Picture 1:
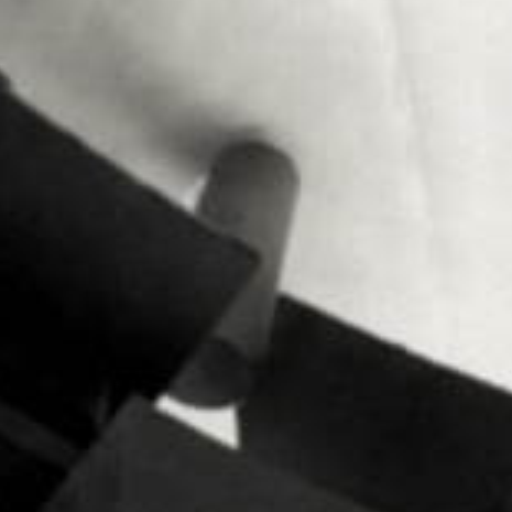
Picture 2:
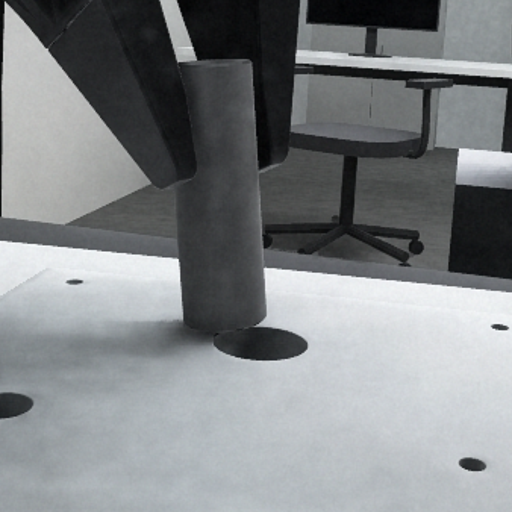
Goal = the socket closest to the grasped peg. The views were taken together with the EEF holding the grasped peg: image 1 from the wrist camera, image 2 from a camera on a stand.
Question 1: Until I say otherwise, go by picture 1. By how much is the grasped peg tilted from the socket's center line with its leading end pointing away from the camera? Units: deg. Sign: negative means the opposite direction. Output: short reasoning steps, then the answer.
If it were straight, the grasped peg would be seen about 41° from end-on
It's seen about 36° from end-on
Its rear end leans 41 - 36 = 5° nearer to the camera, so its leading end points further from the camera
So: 5

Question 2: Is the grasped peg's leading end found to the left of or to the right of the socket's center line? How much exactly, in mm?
3.1 mm right

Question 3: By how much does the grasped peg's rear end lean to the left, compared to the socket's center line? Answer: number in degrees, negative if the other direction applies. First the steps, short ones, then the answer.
Leading end at (255, 177)
30 mm back along its center line: (223, 285)
If it were straight, that would be at (234, 301)
The difference has a component of 13.6 px to the left
At about 6.71 px/mm, that's 13.6 / 6.71 = 2.0 mm
Its rear end leans asin(2.0 / 30) = 4° that way, so its leading end points to the right
So: 4

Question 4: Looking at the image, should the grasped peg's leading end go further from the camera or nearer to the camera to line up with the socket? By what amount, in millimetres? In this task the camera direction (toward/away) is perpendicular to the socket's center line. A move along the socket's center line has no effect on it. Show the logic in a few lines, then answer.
Picture 1: leading end at (255, 177), socket at (232, 209)
Picture 2: leading end at (225, 318), socket at (260, 342)
Let g be the gap along the axis, d the offset away from picture 1's camera, and s the offset to the right in picture 1
s ≈ 3.1 mm
In picture 1 it looks -6.4 mm out along the axis: 0.68 g + 0.73 d - 0.01 s = -6.4
In picture 2 it looks 4.0 mm out along the axis: 0.94 g - 0.18 d + 0.3 s = 4.0
Solving: g = 1.4 mm, d = -10.0 mm
So: 10.0 mm further
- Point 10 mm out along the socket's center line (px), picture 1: (224, 246)
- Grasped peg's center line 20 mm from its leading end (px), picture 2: (218, 217)
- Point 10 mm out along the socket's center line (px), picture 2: (263, 289)
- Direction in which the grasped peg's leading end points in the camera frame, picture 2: [0.05, 0.99, 0.16]
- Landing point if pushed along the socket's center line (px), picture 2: (225, 325)
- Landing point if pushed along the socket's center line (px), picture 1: (256, 172)

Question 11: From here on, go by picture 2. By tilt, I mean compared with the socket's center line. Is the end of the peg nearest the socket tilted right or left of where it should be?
right
